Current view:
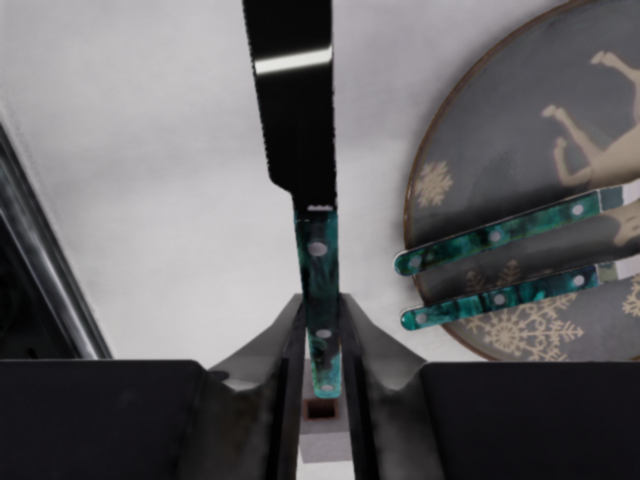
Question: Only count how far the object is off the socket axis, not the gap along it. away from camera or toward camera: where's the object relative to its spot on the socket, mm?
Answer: away from camera, 2 mm
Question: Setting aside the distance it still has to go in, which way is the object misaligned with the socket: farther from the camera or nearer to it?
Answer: Farther
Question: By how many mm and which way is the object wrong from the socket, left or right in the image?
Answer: 5 mm right
